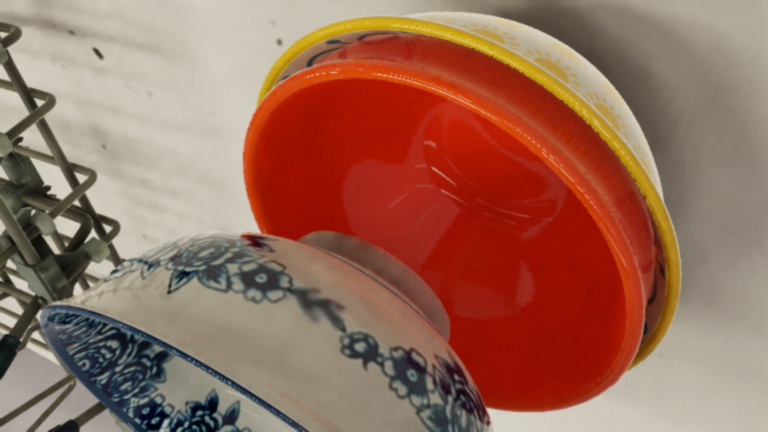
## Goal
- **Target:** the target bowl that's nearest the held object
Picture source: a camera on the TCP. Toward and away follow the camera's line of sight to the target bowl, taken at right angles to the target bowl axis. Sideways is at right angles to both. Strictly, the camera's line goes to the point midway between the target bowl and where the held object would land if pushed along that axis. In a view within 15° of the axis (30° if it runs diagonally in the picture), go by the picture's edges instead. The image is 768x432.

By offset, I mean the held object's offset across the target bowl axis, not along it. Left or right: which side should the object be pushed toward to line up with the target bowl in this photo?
right
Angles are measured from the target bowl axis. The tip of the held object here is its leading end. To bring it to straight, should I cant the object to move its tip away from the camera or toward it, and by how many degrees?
Tip away from the camera, 8°
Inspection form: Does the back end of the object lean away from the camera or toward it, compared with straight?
The back end leans 8° away from the camera.
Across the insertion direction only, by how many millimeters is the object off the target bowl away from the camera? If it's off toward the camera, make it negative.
+17 mm
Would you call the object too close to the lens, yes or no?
No
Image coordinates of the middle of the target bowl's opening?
(418, 259)
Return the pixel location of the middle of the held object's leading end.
(373, 289)
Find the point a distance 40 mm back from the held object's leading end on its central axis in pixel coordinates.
(291, 412)
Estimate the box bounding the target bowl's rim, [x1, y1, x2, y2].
[250, 79, 623, 400]
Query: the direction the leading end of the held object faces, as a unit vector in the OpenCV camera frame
[0.50, -0.71, 0.49]
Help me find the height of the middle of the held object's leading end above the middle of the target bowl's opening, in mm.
4 mm
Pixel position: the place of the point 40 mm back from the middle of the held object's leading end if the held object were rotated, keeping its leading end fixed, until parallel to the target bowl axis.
(289, 402)
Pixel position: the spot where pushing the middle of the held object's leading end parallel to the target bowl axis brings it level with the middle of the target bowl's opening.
(381, 278)
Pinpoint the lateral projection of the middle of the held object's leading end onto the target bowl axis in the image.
(410, 270)
